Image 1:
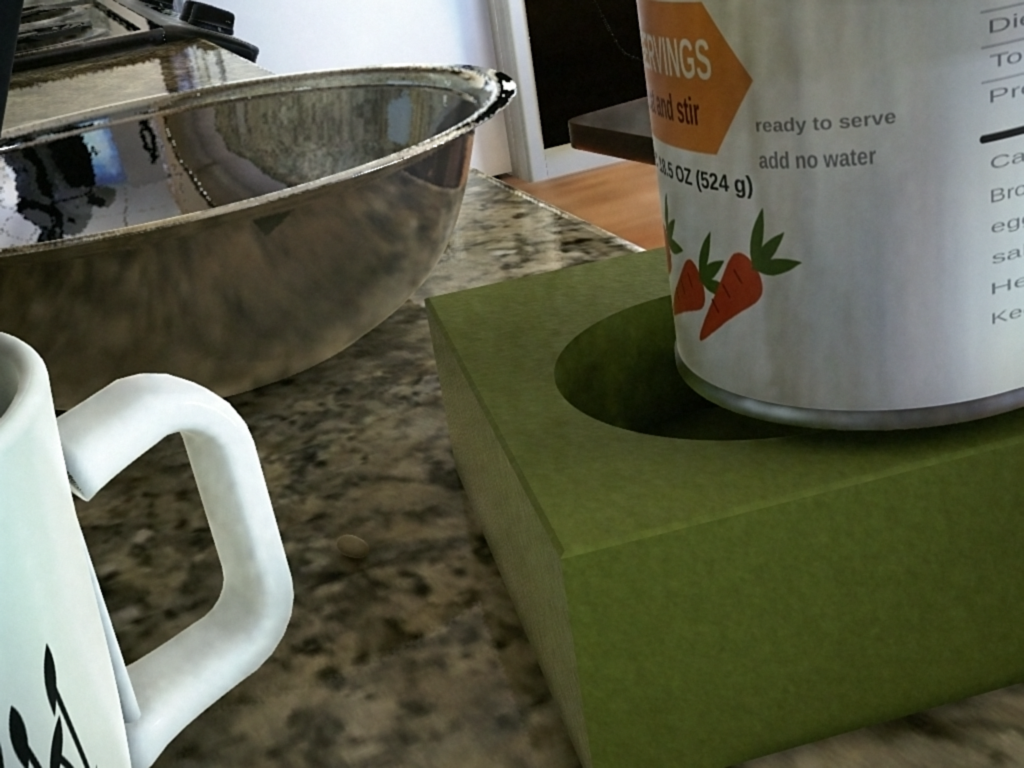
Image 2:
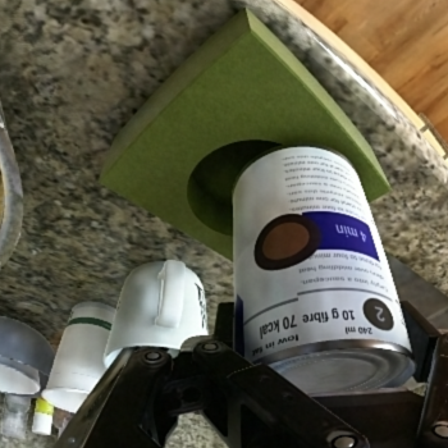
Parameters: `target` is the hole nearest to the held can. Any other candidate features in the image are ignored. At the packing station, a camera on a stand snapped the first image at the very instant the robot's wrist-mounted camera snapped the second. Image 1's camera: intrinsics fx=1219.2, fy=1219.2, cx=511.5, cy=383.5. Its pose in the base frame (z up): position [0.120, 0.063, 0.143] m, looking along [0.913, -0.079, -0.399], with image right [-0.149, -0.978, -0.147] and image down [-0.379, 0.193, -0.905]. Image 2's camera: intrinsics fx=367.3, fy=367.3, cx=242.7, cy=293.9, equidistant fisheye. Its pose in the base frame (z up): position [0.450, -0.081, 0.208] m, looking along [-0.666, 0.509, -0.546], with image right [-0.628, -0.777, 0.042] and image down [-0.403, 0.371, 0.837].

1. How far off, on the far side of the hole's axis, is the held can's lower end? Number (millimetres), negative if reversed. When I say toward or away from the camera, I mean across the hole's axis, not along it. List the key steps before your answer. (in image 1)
Image 1: leading end at x=879, y=339, hole at x=746, y=350
Image 2: leading end at x=297, y=196, hole at x=252, y=194
Let g be the gap along the axis, d the offset away from image 1's camera, and s the offset to the right in image 1
s ≈ 24.4 mm
In image 1 it looks 0.0 mm out along the axis: 0.92 g + 0.39 d - 0.02 s = 0.0
In image 2 it looks 3.0 mm out along the axis: 0.66 g - 0.73 d - 0.18 s = 3.0
Solving: g = 3.5 mm, d = -7.0 mm
So: -7.0
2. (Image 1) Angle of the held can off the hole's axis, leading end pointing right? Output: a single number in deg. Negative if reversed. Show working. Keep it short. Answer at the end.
Leading end at x=879, y=339
50 mm back along its center line: x=866, y=64
If it were straight, that would be at x=871, y=64
The difference has a component of 5.3 px left
At about 6.26 px/mm, that's 5.3 / 6.26 = 0.8 mm
Its tail end leans asin(0.8 / 50) = 1° that way, so its leading end points right
So: +1
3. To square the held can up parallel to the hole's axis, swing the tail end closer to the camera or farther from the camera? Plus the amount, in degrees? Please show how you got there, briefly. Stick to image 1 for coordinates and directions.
Leading end at x=879, y=339
50 mm back along its center line: x=866, y=64
If it were straight, that would be at x=871, y=64
The difference has a component of 0.5 px farther from the camera
At about 1.2 px/mm, that's 0.5 / 1.2 = 0.4 mm
Its tail end leans asin(0.4 / 50) = 0° that way
So: 0 degrees
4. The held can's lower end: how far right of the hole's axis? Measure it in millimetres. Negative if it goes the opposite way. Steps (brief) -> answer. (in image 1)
Leading end at x=879, y=339, hole at x=746, y=350
Gap along the axis ≈ 3.5 mm
Pushed straight in, it lands at x=880, y=357
Its miss has a component of 132.5 px right
Scale that way ≈ 5.44 px/mm
Offset = 132.5 / 5.44 = 24.4 mm
So: +24.4
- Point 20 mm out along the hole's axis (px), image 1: x=739, y=252
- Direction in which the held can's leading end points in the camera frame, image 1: [0.16, 0.91, 0.39]
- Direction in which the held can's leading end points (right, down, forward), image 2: [-0.02, -0.84, 0.55]
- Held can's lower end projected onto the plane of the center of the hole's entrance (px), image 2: x=296, y=192
